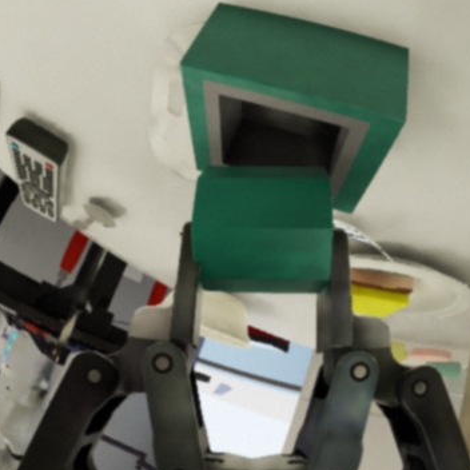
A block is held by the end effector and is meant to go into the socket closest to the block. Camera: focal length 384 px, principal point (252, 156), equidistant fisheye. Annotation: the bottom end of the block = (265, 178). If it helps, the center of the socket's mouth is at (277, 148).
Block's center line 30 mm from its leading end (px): (263, 259)
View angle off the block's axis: 59°
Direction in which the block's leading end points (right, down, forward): [0.05, -0.83, 0.56]
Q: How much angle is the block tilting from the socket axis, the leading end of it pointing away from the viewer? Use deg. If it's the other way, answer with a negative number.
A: 3
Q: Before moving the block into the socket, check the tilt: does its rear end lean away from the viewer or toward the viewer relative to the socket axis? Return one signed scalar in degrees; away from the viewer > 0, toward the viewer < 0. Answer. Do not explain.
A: -3
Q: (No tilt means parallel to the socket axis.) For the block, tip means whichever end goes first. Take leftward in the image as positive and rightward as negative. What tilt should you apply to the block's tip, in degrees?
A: -14°
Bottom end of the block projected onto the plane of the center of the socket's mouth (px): (270, 165)
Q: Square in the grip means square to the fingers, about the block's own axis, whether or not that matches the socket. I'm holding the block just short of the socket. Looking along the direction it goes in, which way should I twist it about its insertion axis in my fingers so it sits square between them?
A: Clockwise
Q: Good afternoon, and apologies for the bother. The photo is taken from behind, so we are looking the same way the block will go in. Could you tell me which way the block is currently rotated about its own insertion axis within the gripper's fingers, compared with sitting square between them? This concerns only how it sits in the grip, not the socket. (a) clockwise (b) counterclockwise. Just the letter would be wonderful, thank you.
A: b
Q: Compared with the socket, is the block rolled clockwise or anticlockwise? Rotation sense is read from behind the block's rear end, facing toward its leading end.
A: Anticlockwise
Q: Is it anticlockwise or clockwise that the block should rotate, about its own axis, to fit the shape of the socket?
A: Clockwise
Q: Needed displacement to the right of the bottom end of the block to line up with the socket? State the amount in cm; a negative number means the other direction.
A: 0.05
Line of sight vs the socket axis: 56°
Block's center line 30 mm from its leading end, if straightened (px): (239, 255)
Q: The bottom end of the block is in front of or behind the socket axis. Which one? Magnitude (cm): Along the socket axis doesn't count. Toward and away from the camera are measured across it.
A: Behind, 1.19 cm
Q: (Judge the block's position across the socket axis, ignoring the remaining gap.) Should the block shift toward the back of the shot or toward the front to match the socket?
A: Toward the front
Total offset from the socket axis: 1.19 cm
